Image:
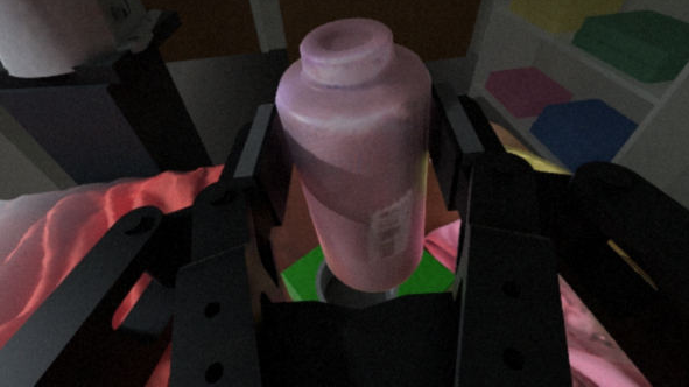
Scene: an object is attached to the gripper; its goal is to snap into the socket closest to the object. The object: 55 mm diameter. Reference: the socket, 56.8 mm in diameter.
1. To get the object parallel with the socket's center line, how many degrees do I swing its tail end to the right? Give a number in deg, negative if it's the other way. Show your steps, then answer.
Lower end at (372,246)
50 mm back along its center line: (365,192)
If it were straight, that would be at (375,186)
The difference has a component of 9.8 px to the left
At about 2.23 px/mm, that's 9.8 / 2.23 = 4.4 mm
Its tail end leans asin(4.4 / 50) = 5° that way, so its lower end points to the right
=> 5
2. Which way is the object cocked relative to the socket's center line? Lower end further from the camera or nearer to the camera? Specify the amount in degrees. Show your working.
Lower end at (372,246)
50 mm back along its center line: (365,192)
If it were straight, that would be at (375,186)
The difference has a component of 5.4 px nearer to the camera
At about 1.64 px/mm, that's 5.4 / 1.64 = 3.3 mm
Its tail end leans asin(3.3 / 50) = 4° that way, so its lower end points further from the camera
=> further, 4°
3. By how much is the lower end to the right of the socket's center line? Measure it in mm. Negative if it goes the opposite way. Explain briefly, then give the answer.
Lower end at (372,246), socket at (356,279)
Gap along the axis ≈ 71.6 mm
Pushed straight in, it lands at (370,299)
Its miss has a component of 13.7 px to the right
Scale that way ≈ 1.33 px/mm
Offset = 13.7 / 1.33 = 10.3 mm
=> 10.3
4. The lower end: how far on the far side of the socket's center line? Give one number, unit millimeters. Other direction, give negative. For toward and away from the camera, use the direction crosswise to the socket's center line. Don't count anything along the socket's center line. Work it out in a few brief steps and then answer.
Lower end at (372,246), socket at (356,279)
Gap along the axis ≈ 71.6 mm
Pushed straight in, it lands at (370,299)
Its miss has a component of 20.1 px nearer to the camera
Scale that way ≈ 1.28 px/mm
Offset = 20.1 / 1.28 = 15.7 mm
=> -15.7
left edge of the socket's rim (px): (320,278)
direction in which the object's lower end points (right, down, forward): [0.13, 0.66, 0.74]
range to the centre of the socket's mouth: 24.8 cm
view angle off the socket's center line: 26°
